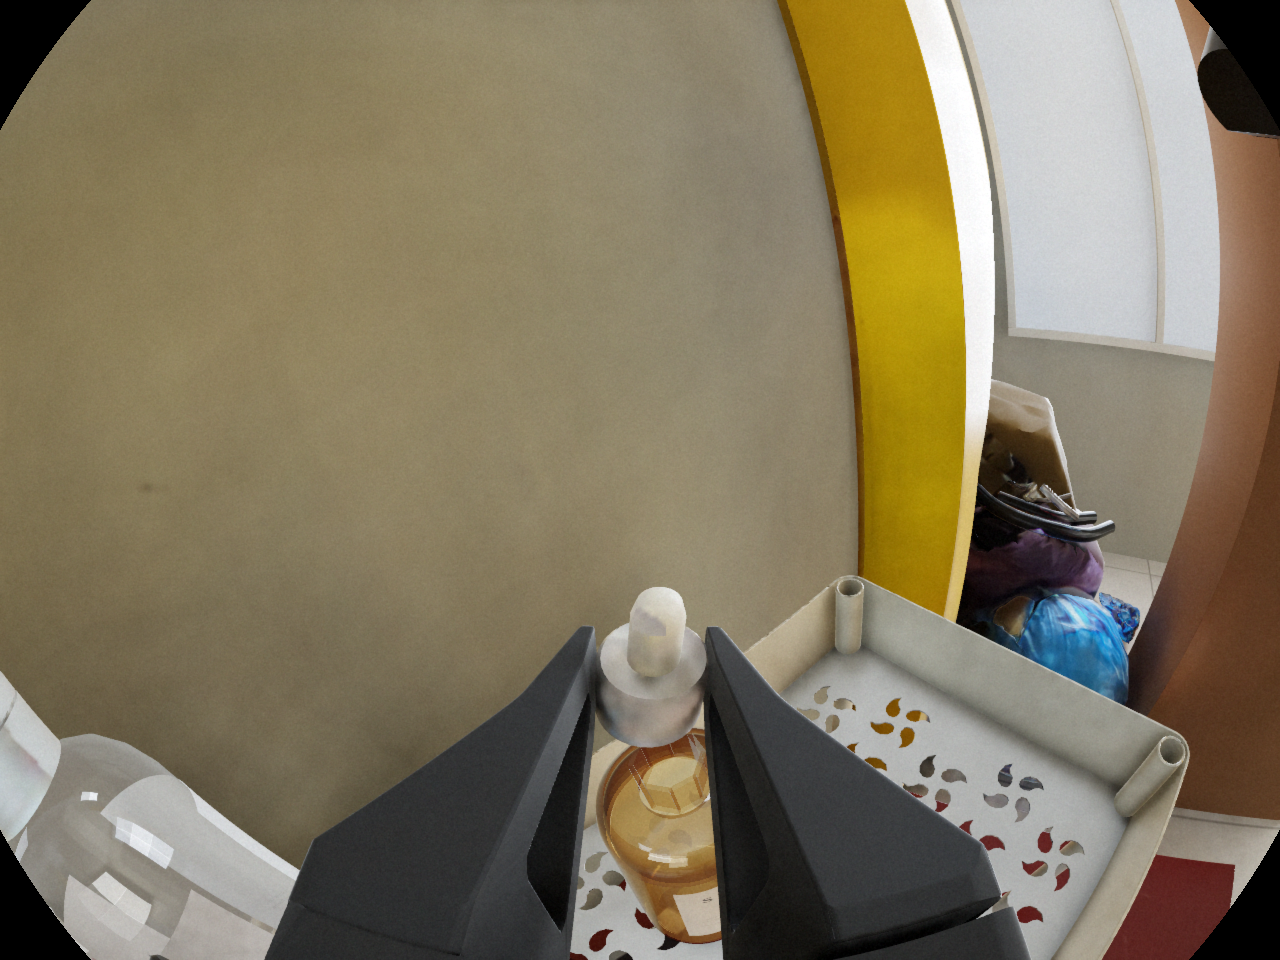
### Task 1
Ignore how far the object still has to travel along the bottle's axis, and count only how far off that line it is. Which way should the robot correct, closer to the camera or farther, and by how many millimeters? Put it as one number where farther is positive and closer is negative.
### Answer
-4.0 mm
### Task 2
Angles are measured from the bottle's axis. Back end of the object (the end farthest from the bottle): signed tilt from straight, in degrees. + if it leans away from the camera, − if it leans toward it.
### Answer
-8°
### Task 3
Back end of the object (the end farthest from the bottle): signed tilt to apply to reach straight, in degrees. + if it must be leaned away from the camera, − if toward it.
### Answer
8°
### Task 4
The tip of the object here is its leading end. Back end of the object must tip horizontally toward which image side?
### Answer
Left
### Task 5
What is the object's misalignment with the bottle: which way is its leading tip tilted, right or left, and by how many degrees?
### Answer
Left, 10 degrees
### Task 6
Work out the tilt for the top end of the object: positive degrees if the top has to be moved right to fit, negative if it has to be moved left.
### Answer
-10°
